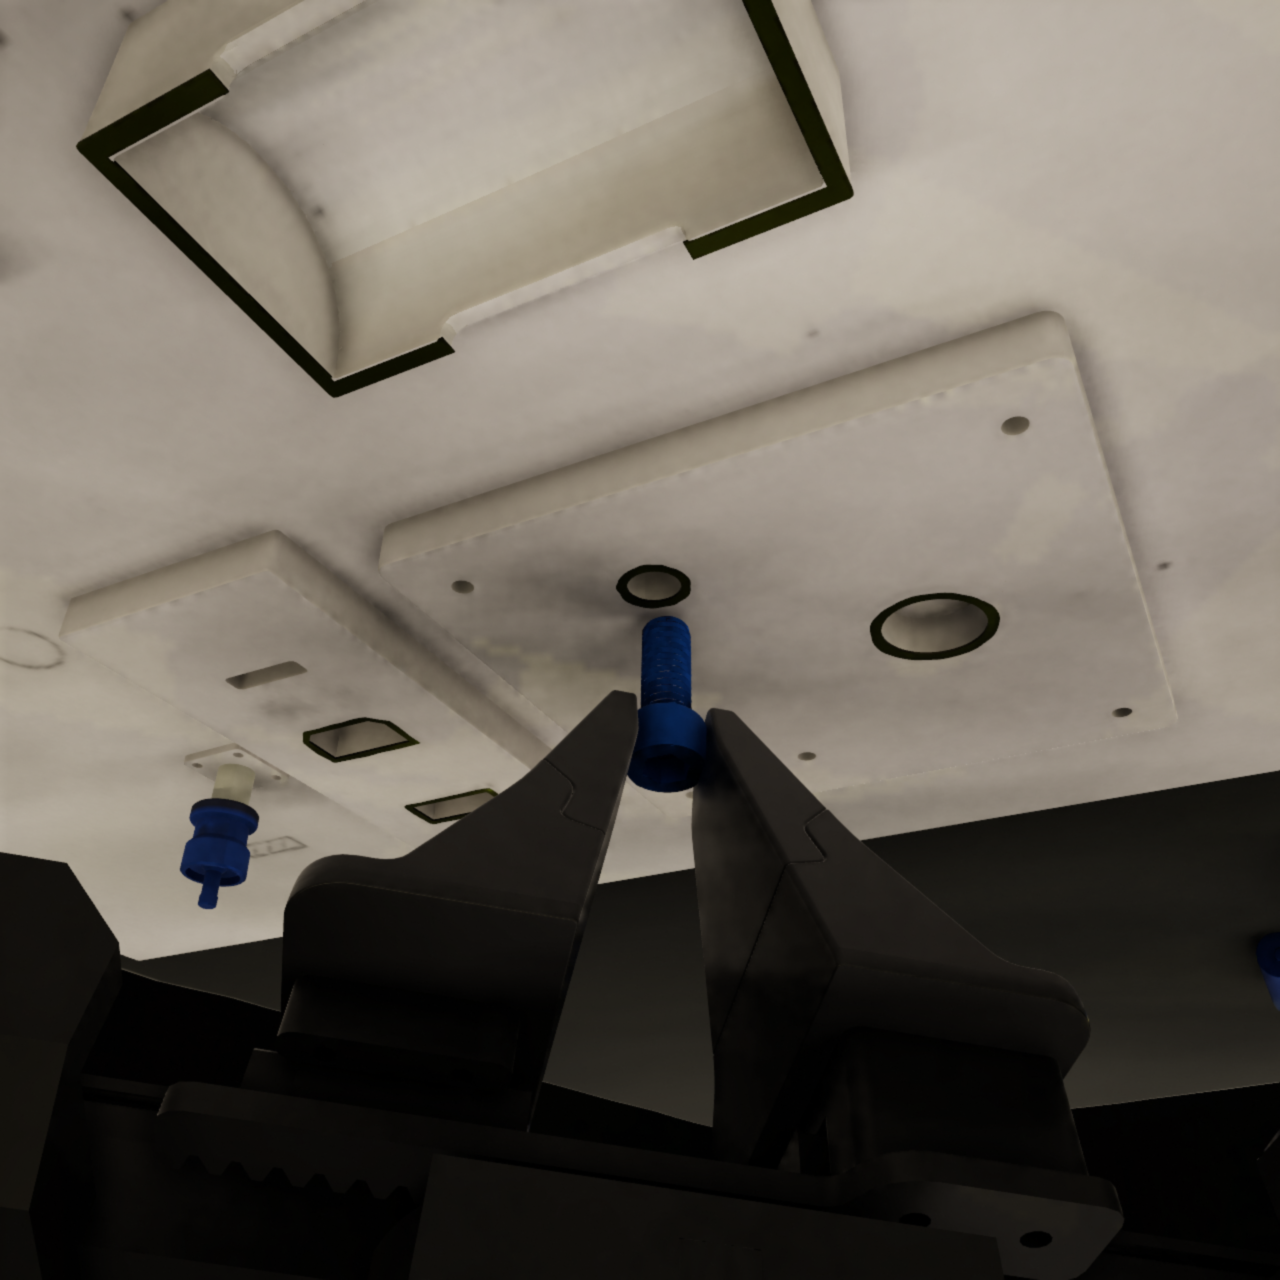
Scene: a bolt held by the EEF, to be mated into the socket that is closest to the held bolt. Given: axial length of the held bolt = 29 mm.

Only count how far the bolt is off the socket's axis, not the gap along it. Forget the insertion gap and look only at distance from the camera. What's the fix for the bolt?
Move it toward the camera.
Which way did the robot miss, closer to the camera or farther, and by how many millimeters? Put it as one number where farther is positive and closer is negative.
+8.4 mm
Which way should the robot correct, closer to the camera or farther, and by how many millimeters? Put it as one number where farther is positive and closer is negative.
-8.4 mm
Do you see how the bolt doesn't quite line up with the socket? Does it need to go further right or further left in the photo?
It needs to go further left.
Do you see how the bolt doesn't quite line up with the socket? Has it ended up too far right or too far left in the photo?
It's ended up too far right.
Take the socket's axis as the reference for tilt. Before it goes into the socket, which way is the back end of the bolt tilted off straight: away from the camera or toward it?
The back end is tilted 11° toward the camera.
